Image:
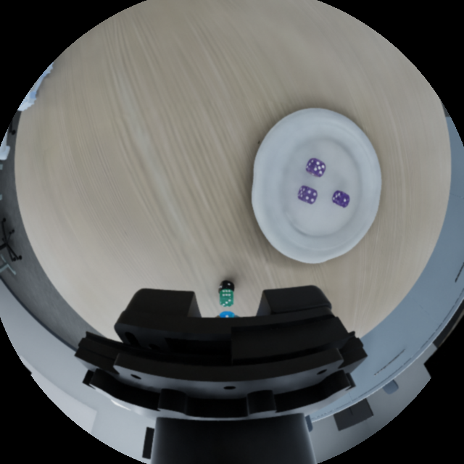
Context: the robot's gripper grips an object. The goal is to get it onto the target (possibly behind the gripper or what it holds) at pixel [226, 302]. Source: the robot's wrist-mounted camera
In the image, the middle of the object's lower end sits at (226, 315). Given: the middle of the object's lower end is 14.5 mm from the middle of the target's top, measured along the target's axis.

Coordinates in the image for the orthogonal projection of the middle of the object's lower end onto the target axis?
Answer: (227, 313)
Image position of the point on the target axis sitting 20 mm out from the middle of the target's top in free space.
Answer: (227, 317)
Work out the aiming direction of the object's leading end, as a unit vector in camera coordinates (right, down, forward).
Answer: [-0.04, -0.37, 0.93]
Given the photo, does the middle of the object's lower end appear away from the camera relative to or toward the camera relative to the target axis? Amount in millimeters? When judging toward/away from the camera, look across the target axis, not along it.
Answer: 3.4 mm away
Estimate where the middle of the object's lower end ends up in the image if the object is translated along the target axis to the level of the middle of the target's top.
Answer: (226, 304)
